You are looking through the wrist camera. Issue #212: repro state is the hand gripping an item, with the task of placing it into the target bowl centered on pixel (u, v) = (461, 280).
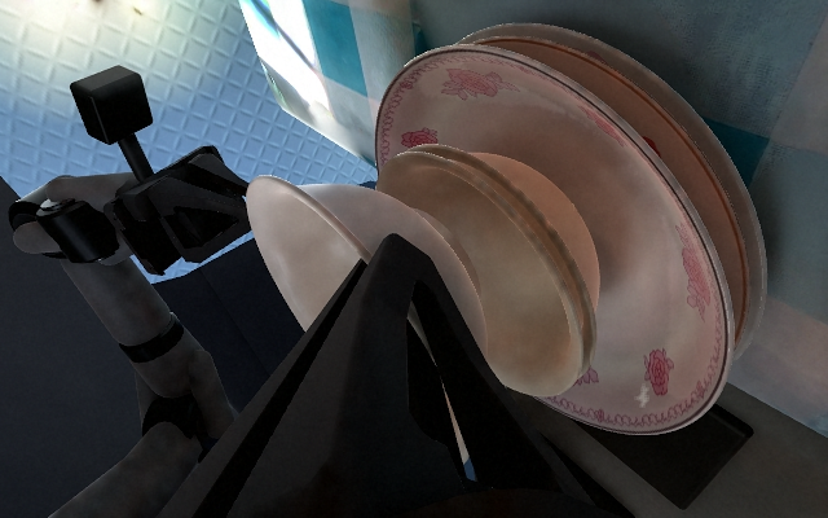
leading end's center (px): (433, 263)
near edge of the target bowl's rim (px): (526, 239)
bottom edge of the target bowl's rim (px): (541, 387)
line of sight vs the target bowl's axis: 64°
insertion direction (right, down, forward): [0.76, -0.53, 0.39]
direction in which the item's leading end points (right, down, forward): [0.73, -0.52, 0.44]
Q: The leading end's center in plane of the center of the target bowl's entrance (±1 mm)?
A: no
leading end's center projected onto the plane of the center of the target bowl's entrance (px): (453, 248)
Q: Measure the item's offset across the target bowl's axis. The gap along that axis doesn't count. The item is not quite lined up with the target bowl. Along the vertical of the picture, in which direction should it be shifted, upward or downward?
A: Downward
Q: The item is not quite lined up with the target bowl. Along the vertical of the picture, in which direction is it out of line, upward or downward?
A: Upward
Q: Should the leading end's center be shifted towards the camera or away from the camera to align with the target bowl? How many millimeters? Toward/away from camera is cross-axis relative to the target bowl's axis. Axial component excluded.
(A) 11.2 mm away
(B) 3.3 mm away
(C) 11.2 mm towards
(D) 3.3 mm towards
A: A
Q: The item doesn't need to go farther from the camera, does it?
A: Yes, it does.
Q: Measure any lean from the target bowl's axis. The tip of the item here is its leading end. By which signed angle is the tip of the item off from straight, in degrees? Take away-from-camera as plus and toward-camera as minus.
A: +3°
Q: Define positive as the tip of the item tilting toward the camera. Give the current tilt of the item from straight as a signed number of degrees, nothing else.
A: -3
